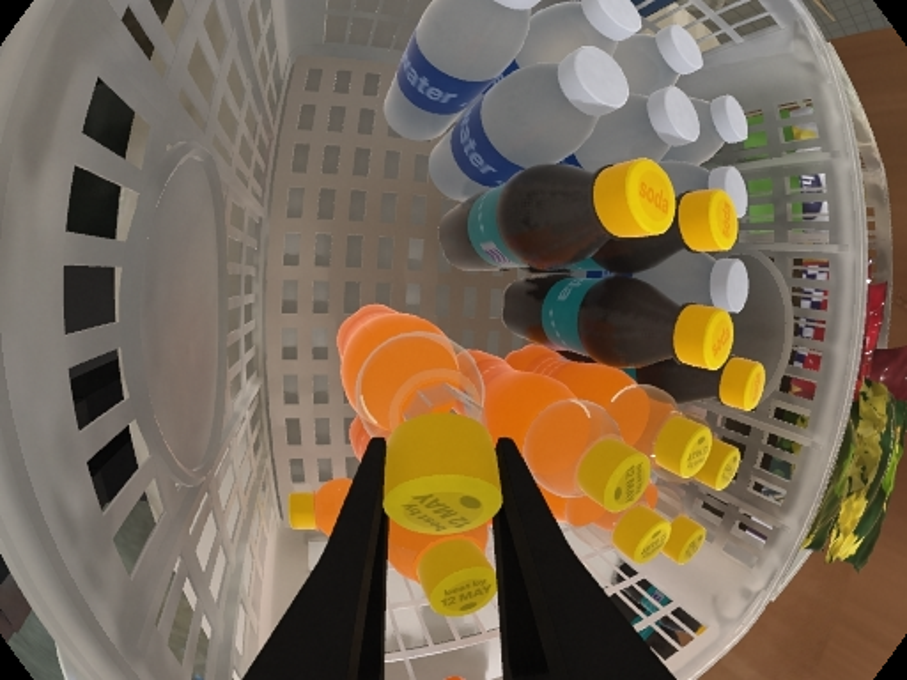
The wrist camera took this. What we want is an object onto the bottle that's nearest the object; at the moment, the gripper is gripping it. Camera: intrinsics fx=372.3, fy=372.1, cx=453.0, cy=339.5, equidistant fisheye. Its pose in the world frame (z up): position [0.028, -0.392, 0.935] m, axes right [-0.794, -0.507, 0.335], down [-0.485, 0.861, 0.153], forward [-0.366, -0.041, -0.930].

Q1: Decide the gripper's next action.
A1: Tilt the object's tail end 14 degrees to the right and 26 degrees toward the top of the picture, pivoting on its leading end. Move the object 6.6 mm to the right. Then push it straight on.
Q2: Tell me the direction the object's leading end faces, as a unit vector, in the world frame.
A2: [0.03, -0.50, -0.87]
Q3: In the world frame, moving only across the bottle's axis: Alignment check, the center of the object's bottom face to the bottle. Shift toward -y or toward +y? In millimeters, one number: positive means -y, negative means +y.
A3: 3.5
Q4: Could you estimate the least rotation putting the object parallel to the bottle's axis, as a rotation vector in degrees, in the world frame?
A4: [30, 2, 0]
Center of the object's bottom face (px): (439, 448)
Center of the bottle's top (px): (453, 433)
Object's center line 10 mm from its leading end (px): (441, 480)
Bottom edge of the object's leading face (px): (439, 477)
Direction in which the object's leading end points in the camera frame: [-0.07, -0.58, 0.82]
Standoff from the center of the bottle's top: 8.4 mm
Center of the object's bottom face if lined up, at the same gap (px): (463, 445)
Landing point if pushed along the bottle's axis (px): (430, 436)
